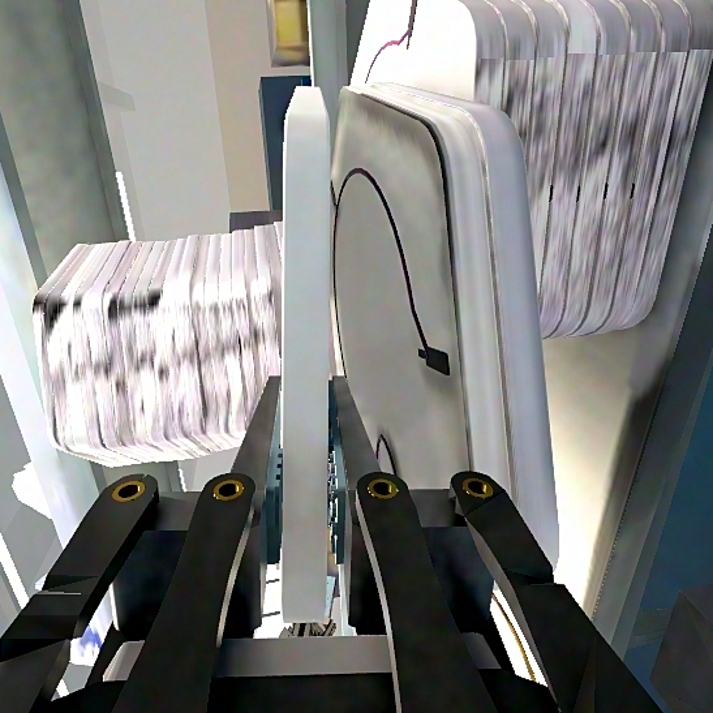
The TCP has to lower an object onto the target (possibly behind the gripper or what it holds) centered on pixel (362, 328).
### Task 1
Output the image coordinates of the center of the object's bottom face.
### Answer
[317, 334]
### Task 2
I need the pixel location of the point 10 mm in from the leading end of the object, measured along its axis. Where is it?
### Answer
[299, 334]
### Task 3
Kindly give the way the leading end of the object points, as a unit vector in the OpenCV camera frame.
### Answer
[1.00, 0.01, 0.04]
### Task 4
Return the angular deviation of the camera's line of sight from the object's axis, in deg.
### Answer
88.5
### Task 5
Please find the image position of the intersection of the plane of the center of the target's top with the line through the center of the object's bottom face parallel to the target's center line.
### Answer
[363, 328]
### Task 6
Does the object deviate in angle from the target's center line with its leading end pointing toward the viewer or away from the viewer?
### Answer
Toward
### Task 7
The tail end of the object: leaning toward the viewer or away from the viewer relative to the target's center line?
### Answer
Away
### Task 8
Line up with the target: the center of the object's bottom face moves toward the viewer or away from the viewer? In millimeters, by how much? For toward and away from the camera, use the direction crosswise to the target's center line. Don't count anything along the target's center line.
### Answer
Unclear from this view: somewhere between 9.0 mm toward and 6.0 mm away. I'd look again from closer, or from another side.
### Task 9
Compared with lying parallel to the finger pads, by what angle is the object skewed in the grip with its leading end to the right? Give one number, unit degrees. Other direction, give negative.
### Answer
89.9
